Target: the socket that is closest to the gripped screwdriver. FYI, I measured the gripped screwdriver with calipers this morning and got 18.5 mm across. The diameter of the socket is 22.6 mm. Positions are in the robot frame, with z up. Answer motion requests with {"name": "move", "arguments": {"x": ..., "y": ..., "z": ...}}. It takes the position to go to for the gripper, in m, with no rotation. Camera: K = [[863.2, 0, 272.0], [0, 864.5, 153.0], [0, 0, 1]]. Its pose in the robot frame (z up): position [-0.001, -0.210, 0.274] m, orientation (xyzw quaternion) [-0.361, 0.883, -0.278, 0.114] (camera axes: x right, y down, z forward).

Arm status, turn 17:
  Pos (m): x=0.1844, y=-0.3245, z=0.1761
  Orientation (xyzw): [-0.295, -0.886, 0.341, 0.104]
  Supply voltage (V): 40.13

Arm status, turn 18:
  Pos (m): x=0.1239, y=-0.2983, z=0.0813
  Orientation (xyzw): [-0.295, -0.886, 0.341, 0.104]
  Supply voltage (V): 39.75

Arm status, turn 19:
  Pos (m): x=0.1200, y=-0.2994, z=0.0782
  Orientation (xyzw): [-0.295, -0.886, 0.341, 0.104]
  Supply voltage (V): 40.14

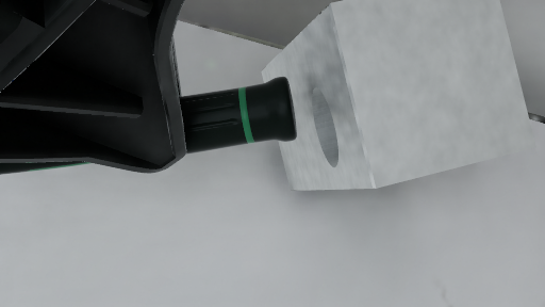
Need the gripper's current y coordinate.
-0.2994
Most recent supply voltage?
40.14 V
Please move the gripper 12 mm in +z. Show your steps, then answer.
Now at x=0.1200, y=-0.2994, z=0.0782
Move by x=0.0000, y=0.0000, z=0.0120
x: 0.1200 + 0.0000 = 0.1200
y: -0.2994 + 0.0000 = -0.2994
z: 0.0782 + 0.0120 = 0.0902
=> {"name": "move", "arguments": {"x": 0.1200, "y": -0.2994, "z": 0.0902}}
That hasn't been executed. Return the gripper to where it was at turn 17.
{"name": "move", "arguments": {"x": 0.1844, "y": -0.3245, "z": 0.1761}}
